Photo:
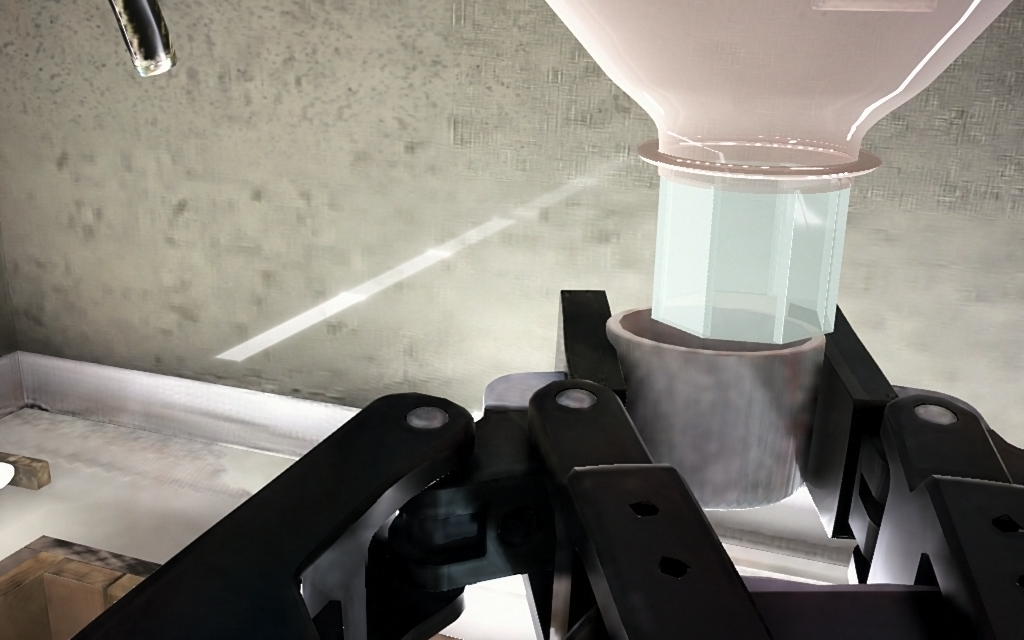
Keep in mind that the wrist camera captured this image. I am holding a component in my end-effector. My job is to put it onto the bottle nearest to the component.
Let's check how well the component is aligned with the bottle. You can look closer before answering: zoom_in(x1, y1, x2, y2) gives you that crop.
zoom_in(540, 160, 990, 610)
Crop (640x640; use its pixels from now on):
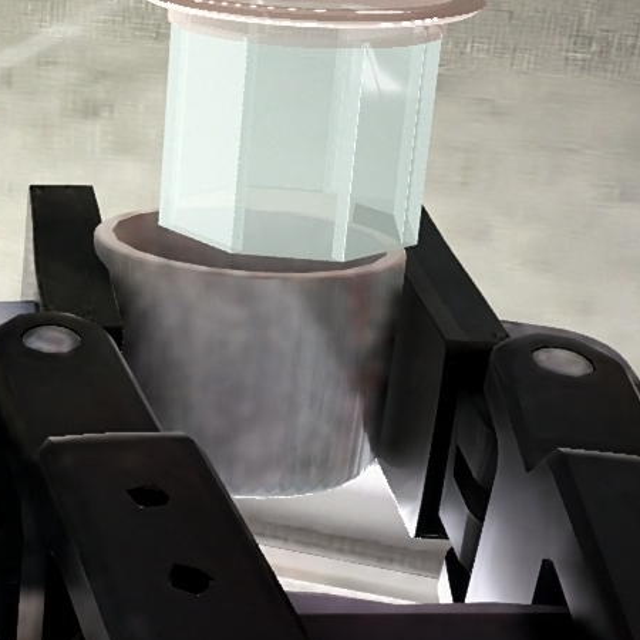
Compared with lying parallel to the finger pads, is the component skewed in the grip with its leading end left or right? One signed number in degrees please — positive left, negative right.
0
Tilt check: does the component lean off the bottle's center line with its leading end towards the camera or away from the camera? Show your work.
Leading end at [248, 235]
20 mm back along its center line: [231, 415]
If it were straight, that would be at [233, 410]
The difference has a component of 5.1 px towards the camera
At about 3.8 px/mm, that's 5.1 / 3.8 = 1.3 mm
Its back end leans asin(1.3 / 20) = 4° that way, so its leading end points away from the camera
Answer: Away
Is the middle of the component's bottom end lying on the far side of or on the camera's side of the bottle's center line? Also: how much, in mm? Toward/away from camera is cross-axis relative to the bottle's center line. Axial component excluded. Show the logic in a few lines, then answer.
Leading end at [248, 235], bottle at [284, 218]
Gap along the axis ≈ 2.8 mm
Pushed straight on, it lands at [250, 209]
Its miss has a component of 6.3 px away from the camera
Scale that way ≈ 2.74 px/mm
Offset = 6.3 / 2.74 = 2.3 mm
Answer: 2.3 mm to the far side
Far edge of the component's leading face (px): [252, 203]
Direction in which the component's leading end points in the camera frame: [0.04, -0.97, -0.24]
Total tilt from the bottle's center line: 4°
